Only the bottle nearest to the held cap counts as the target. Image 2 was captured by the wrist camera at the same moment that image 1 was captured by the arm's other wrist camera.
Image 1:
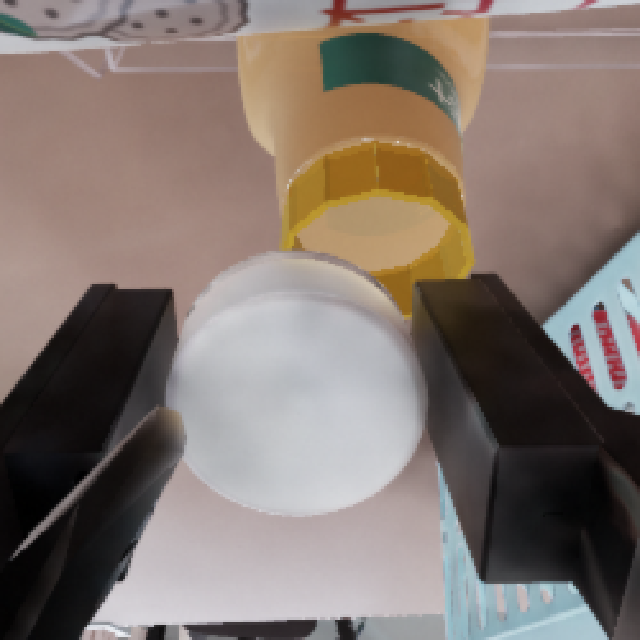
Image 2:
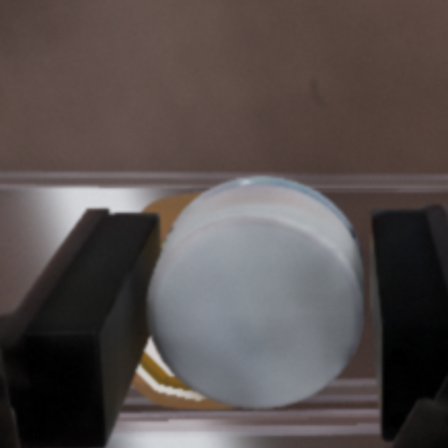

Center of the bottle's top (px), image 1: (374, 264)
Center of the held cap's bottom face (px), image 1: (294, 357)
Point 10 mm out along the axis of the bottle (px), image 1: (378, 309)
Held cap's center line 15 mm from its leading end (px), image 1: (295, 406)
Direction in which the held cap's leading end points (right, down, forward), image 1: [0.03, -0.35, 0.94]
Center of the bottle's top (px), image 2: (197, 314)
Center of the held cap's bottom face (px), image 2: (263, 269)
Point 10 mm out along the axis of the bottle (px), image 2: (192, 318)
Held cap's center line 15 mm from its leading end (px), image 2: (256, 311)
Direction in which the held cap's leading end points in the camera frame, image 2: [-0.02, -0.23, 0.97]
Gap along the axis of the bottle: 13 mm
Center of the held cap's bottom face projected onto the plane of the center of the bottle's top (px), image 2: (265, 268)
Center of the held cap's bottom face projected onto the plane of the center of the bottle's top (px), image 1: (296, 298)
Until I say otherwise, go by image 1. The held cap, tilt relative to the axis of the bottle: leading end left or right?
Left
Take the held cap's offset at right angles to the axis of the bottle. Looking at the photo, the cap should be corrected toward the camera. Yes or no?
Yes
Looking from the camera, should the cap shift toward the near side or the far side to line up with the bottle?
Near side
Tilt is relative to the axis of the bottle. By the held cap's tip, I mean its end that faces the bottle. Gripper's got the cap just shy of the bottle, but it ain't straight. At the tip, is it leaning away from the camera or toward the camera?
Away
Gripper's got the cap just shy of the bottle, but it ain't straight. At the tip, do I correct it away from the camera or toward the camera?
Toward
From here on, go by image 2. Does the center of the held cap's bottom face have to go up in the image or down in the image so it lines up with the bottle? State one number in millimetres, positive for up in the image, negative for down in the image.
-9
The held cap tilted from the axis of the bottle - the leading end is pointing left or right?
Right
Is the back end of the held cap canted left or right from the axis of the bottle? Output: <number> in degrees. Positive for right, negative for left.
-2
